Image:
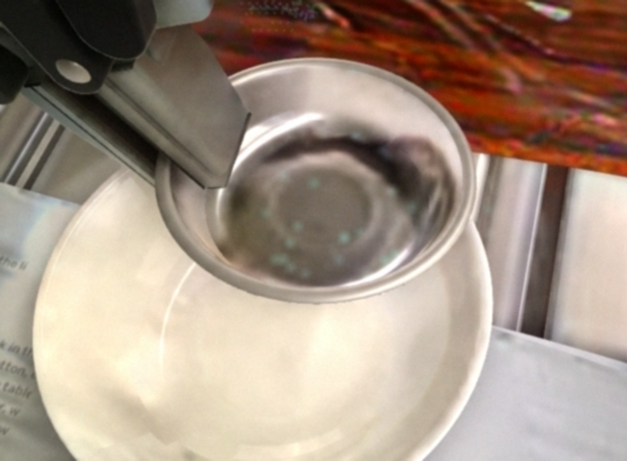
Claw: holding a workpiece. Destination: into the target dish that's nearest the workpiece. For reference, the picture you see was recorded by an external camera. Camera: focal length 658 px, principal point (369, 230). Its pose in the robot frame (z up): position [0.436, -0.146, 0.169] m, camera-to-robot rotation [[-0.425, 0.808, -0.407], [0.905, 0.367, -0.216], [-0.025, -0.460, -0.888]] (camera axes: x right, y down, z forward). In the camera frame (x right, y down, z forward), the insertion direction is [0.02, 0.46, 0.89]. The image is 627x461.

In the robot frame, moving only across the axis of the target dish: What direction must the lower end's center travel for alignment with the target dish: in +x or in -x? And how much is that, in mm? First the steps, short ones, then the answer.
Move right ≈ -16.9 mm, along [-0.68, 0.73, 0.00]
Move away from the camera ≈ -11.5 mm, along [-0.73, -0.68, 0.00]
x: -16.9 × -0.68 + -11.5 × -0.73 = 19.9 mm
Final answer: +x, 19.9 mm
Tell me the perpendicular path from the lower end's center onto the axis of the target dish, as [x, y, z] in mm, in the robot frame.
[20.0, -4.5, 0.0]
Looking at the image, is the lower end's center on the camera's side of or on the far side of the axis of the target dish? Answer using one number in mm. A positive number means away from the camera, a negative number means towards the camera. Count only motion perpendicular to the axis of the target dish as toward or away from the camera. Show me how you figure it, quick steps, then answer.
Lower end at (318, 207), target dish at (262, 288)
Gap along the axis ≈ 7.2 mm
Pushed straight in, it lands at (321, 223)
Its miss has a component of 45.3 px away from the camera
Scale that way ≈ 3.93 px/mm
Offset = 45.3 / 3.93 = 11.5 mm
Final answer: 11.5
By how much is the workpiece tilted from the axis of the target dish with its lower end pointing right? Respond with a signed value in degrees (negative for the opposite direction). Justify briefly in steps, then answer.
Lower end at (318, 207)
10 mm back along its center line: (318, 179)
If it were straight, that would be at (314, 184)
The difference has a component of 6.0 px right
At about 4.76 px/mm, that's 6.0 / 4.76 = 1.3 mm
Its top leans asin(1.3 / 10) = 7° that way, so its lower end points left
Final answer: -7
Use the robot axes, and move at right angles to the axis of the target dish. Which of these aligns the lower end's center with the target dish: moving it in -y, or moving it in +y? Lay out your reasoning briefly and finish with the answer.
Move right ≈ -16.9 mm, along [-0.68, 0.73, 0.00]
Move away from the camera ≈ -11.5 mm, along [-0.73, -0.68, 0.00]
y: -16.9 × 0.73 + -11.5 × -0.68 = -4.5 mm
Final answer: -y
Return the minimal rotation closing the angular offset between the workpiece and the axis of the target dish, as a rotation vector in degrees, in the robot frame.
[1, 9, 0]
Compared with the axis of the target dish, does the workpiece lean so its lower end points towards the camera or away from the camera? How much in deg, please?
Towards, 6°
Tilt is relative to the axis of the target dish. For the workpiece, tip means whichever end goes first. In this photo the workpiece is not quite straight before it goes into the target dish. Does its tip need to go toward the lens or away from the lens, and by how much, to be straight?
Away from the lens, 6°
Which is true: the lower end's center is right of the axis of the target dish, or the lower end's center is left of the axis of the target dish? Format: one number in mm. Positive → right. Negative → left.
16.9
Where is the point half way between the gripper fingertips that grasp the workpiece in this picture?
(202, 151)
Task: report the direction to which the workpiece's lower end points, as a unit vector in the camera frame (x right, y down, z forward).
[-0.06, 0.57, 0.82]
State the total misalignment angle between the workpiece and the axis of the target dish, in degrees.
9°
